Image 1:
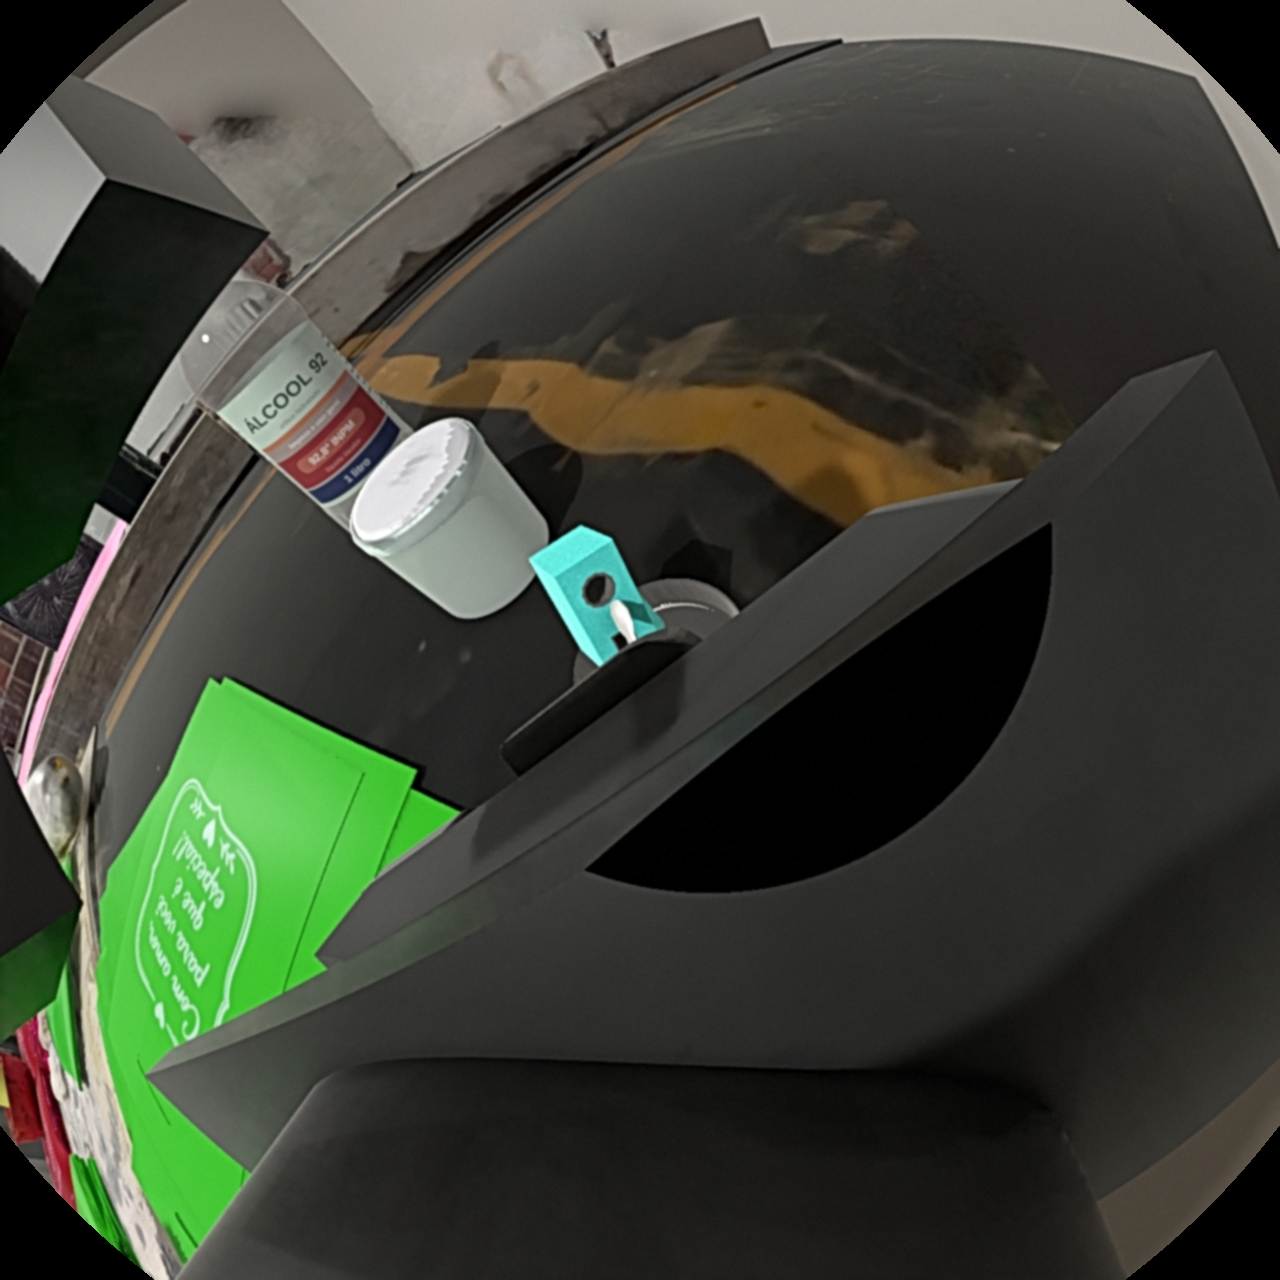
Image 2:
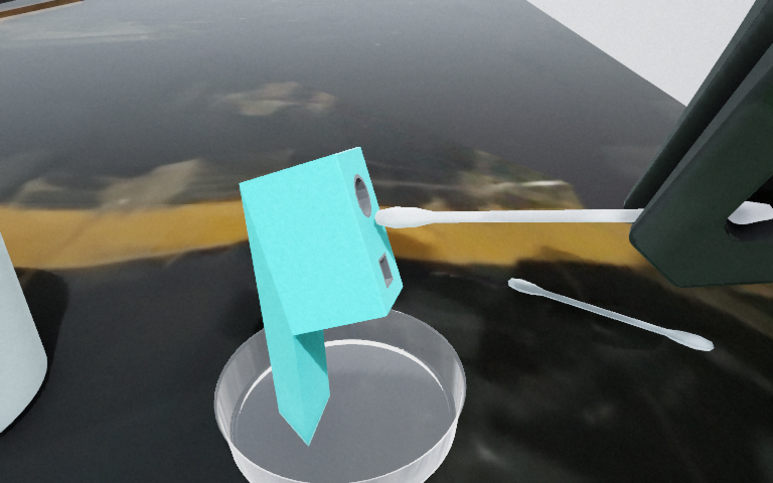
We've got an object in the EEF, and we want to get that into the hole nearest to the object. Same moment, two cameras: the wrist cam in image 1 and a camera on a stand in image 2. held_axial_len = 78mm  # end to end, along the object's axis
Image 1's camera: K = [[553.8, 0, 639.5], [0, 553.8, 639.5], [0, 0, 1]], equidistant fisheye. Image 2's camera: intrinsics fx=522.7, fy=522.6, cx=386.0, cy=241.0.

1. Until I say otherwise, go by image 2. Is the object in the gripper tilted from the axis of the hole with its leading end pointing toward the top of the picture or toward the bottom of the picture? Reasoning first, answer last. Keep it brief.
Leading end at (374, 217)
50 mm back along its center line: (597, 215)
If it were straight, that would be at (591, 160)
The difference has a component of 50.2 px toward the bottom of the picture
At about 4.89 px/mm, that's 50.2 / 4.89 = 10.3 mm
Its tail end leans asin(10.3 / 50) = 12° that way, so its leading end points toward the top of the picture
=> up
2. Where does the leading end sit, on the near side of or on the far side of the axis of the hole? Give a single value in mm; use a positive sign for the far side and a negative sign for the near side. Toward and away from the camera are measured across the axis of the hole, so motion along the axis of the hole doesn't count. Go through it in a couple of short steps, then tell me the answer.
Image 2: leading end at (374, 217), hole at (363, 195)
Image 1: leading end at (614, 602), hole at (599, 590)
Let g be the gap along the axis, d the offset away from image 2's camera, and s the offset downward in image 2
s ≈ 5.7 mm
In image 2 it looks 1.3 mm out along the axis: 0.96 g + 0.3 d - 0.01 s = 1.3
In image 1 it looks 0.6 mm across the axis (down is positive): -0.84 d + 0.54 s = 0.6
Solving: g = 0.5 mm, d = 3.0 mm
=> 3.0
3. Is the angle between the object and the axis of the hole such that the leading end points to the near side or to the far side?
far side
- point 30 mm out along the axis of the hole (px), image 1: (649, 622)
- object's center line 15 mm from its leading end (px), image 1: (629, 633)
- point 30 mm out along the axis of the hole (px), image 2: (489, 160)
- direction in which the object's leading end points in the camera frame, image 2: [-0.87, -0.01, 0.48]
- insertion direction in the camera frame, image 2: [-0.93, 0.23, 0.27]
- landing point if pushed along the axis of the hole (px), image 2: (372, 218)
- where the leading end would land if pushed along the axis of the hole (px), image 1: (614, 602)
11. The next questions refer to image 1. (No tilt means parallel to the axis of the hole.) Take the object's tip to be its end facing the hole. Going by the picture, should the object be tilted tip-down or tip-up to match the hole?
tip-down
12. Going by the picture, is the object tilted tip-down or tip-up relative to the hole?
tip-up
